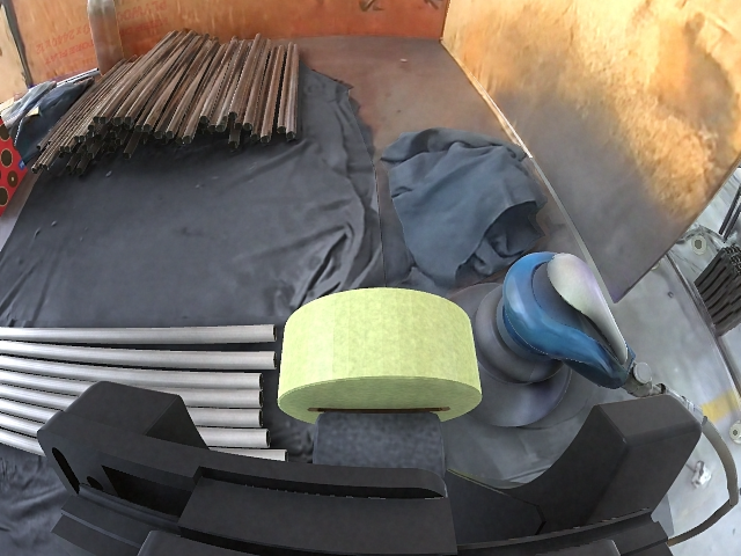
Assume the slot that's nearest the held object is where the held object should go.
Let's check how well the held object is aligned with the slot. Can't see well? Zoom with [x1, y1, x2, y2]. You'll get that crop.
[250, 336, 470, 556]
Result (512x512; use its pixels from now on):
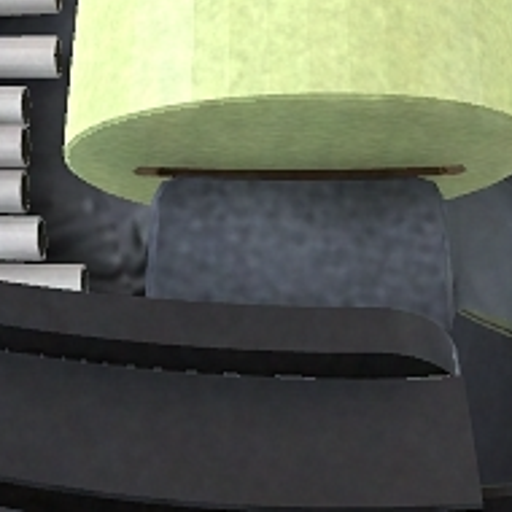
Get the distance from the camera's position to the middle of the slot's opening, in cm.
17.9 cm
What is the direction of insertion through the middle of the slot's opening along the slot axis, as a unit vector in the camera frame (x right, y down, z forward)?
[-0.02, -0.82, 0.58]
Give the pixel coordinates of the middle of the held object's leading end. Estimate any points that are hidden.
[299, 176]
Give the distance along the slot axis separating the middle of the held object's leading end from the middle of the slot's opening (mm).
0.5 mm
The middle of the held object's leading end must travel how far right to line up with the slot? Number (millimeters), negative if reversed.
0.7
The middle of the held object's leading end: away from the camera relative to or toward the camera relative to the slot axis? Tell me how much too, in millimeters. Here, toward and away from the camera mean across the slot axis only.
Hard to tell from this view: somewhere between 4.0 mm toward and 7.0 mm away. A closer look or another angle would help.
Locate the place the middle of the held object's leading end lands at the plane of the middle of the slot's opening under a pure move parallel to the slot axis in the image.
[299, 174]
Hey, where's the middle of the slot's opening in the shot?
[302, 174]
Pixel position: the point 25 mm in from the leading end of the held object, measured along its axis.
[300, 292]
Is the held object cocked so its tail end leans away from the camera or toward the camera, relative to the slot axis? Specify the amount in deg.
Toward, 7°
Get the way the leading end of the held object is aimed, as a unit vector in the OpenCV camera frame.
[0.00, -0.74, 0.67]
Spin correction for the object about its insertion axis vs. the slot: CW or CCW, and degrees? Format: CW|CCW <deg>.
CW 3
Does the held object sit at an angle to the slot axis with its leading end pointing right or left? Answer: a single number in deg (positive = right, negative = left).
1
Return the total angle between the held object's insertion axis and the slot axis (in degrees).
7°
